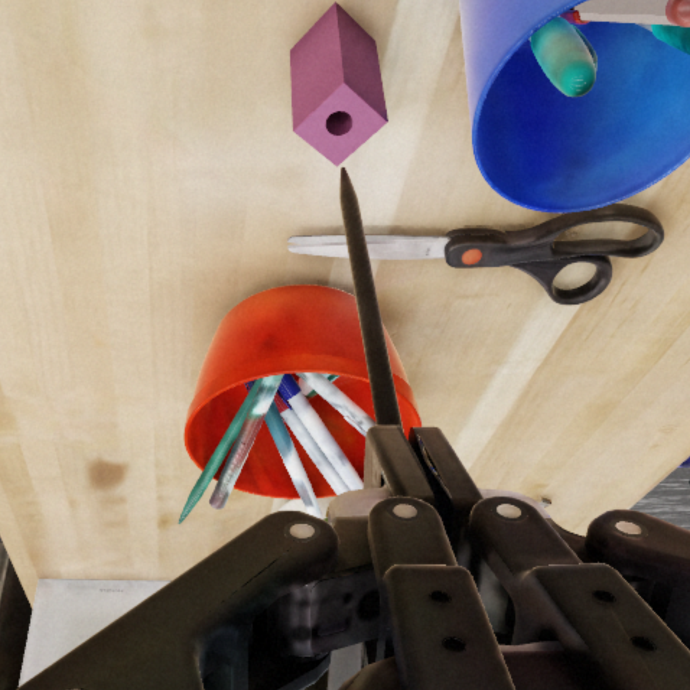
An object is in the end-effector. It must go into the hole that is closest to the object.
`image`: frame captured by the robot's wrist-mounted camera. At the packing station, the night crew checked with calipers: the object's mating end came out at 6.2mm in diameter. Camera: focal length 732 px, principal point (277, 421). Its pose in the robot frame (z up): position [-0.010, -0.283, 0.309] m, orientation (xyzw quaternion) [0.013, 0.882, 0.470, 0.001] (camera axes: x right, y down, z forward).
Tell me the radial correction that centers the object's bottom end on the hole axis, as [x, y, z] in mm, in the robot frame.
[-0.5, 2.9, 0.0]

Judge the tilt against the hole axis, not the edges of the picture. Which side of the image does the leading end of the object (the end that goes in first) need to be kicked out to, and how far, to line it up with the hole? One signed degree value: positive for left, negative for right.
-2°

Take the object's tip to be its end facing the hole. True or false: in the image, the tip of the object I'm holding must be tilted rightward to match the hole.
True

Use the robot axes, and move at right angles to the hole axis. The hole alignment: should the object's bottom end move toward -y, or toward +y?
+y

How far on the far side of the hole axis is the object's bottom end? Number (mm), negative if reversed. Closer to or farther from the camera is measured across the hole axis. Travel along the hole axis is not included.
-3

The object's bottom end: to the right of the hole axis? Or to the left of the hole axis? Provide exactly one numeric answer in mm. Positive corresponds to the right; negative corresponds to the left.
0

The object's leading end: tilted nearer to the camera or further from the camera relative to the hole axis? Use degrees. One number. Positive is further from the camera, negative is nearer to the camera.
7
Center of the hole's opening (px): (339, 123)
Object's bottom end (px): (343, 168)
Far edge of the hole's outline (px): (340, 135)
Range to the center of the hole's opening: 30.4 cm
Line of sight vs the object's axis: 30°
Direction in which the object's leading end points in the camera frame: [-0.03, -0.75, 0.66]
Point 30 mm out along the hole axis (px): (343, 173)
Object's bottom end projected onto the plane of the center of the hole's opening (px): (338, 116)
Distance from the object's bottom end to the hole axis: 3 mm
